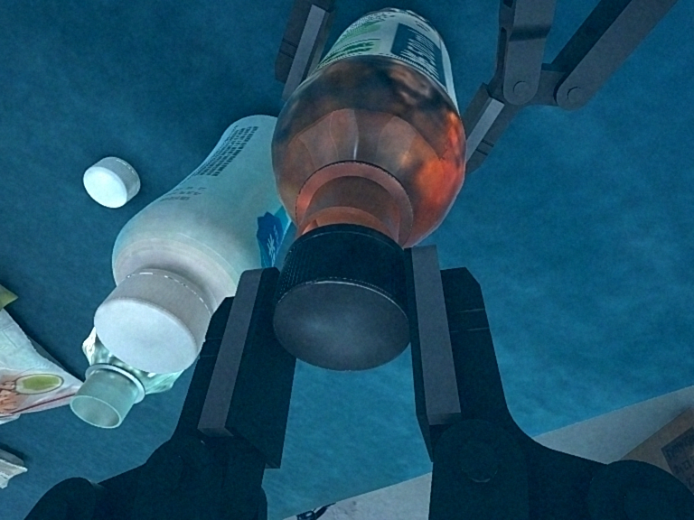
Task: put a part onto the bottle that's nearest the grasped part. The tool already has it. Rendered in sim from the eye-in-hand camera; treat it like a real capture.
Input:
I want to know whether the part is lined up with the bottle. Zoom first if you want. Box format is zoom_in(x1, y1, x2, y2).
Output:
zoom_in(250, 170, 460, 380)
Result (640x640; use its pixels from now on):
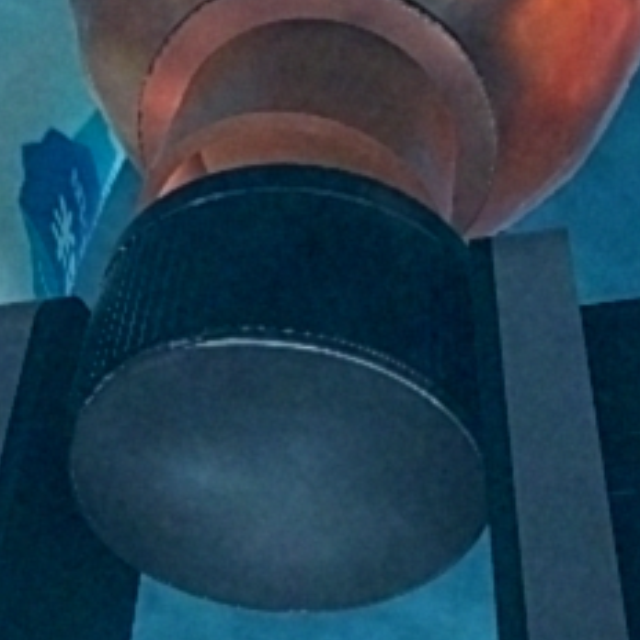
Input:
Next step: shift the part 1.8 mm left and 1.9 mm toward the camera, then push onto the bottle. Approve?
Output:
Not yet. Tilt the part's rear end 5° left and 5° toward the camera, pivoting on its leading end. Then make that move, and slide it straight on.
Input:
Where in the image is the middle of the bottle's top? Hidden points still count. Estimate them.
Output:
x=288, y=251
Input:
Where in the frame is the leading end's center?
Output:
x=295, y=318
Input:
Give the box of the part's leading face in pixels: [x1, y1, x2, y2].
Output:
[100, 161, 491, 447]
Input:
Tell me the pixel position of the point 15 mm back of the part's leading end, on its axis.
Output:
x=279, y=469
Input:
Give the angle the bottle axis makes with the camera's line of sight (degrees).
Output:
36°
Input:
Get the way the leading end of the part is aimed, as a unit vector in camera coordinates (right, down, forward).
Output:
[0.07, -0.66, 0.75]
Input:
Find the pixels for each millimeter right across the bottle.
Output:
12.6
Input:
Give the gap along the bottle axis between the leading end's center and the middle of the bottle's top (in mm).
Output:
5.8 mm
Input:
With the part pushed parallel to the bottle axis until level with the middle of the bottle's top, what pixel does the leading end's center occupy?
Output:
x=305, y=274
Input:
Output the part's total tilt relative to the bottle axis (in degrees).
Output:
7°
